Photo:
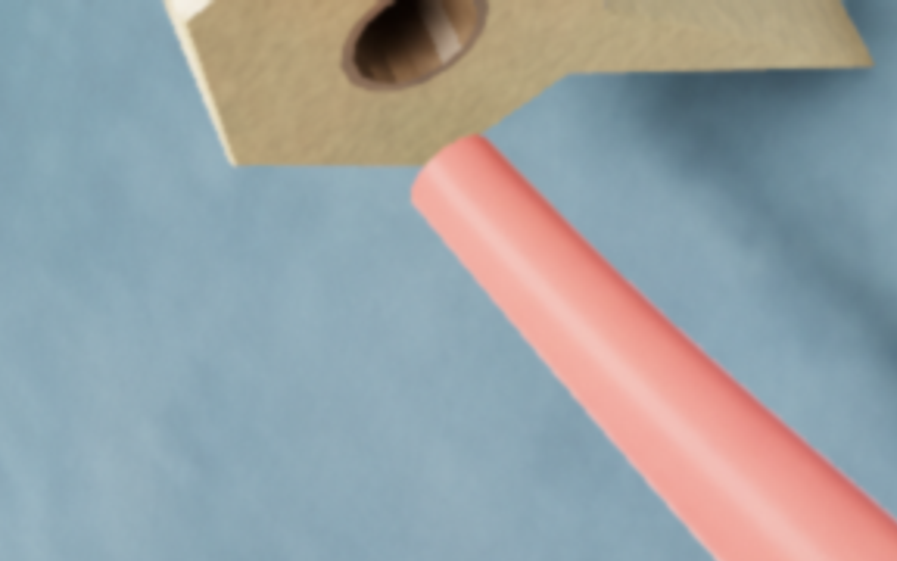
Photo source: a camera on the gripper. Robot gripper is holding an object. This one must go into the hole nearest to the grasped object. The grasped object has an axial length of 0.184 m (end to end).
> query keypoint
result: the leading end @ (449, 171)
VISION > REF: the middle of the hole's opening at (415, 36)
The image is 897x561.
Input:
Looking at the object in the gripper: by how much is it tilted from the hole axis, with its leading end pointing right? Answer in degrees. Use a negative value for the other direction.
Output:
-17
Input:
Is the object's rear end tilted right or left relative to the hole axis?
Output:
right
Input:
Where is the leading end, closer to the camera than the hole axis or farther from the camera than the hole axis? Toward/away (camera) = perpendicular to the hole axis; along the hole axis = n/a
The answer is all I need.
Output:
farther
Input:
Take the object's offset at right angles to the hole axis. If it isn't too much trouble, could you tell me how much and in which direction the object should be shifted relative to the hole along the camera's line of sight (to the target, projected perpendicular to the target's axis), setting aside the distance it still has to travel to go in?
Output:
3 mm toward the camera
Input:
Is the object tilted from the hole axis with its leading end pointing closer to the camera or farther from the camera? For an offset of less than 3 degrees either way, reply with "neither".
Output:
closer
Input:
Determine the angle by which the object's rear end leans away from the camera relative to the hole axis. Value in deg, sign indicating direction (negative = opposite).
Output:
5
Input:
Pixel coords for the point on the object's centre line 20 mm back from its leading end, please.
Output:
(611, 347)
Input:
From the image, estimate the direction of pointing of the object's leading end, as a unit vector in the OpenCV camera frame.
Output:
[-0.67, -0.72, 0.17]
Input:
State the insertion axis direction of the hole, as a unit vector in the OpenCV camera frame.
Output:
[-0.42, -0.86, 0.28]
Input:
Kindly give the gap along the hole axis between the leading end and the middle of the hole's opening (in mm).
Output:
10
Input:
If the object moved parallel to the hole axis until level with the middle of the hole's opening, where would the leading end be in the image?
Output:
(402, 69)
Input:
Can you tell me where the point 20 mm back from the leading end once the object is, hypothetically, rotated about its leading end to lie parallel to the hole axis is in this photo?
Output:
(545, 380)
